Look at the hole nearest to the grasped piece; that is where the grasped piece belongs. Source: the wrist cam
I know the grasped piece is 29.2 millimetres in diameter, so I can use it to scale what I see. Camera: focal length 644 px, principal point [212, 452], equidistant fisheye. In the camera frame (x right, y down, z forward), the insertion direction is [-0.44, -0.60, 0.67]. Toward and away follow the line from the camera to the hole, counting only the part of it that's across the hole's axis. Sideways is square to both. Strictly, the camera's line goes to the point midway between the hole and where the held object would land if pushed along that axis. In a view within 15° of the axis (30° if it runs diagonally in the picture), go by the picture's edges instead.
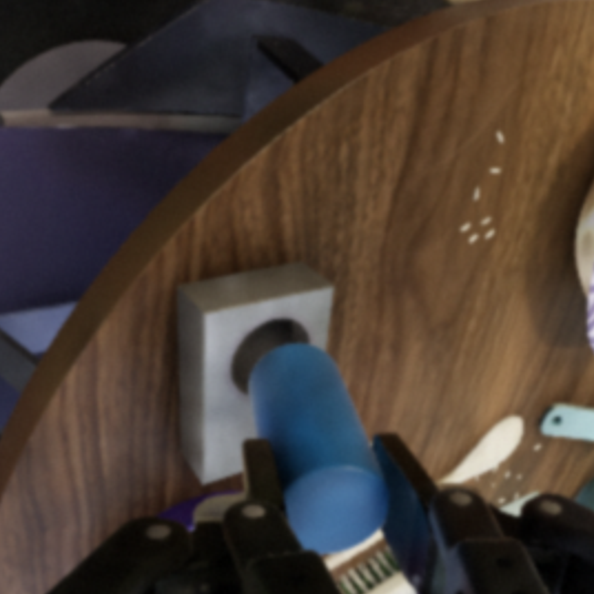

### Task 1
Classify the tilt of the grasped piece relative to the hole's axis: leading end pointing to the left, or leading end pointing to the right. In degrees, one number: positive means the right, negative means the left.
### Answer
+14
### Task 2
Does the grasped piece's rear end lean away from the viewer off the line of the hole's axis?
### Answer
No
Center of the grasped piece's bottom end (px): [294, 383]
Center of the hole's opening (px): [271, 358]
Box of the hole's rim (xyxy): [230, 318, 309, 396]
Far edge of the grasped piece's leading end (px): [318, 413]
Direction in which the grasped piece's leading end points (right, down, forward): [-0.06, -0.61, 0.79]
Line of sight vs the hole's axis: 45°
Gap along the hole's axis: 14.5 mm
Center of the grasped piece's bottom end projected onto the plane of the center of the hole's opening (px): [270, 359]
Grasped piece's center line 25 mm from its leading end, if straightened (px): [339, 429]
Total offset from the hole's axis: 0.4 mm
